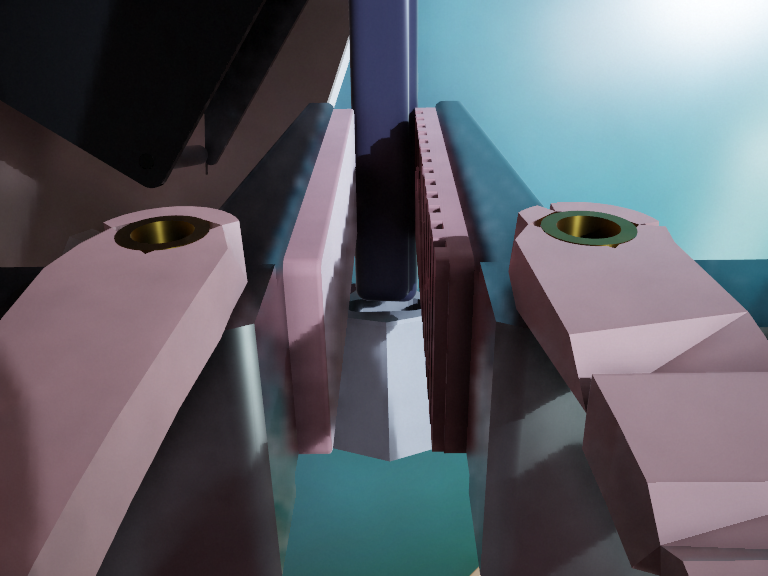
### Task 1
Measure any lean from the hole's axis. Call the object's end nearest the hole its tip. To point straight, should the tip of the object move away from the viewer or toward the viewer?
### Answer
toward
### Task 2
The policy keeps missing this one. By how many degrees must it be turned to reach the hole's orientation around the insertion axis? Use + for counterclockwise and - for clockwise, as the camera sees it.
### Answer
8°
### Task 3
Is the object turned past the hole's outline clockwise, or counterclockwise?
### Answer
clockwise
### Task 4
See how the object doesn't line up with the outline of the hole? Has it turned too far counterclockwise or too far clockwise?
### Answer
clockwise
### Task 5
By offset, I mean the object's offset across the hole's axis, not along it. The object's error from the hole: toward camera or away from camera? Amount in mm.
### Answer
Toward camera, 2.3 mm.
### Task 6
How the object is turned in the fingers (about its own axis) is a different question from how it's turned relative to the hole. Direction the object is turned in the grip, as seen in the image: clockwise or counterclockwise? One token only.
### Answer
clockwise
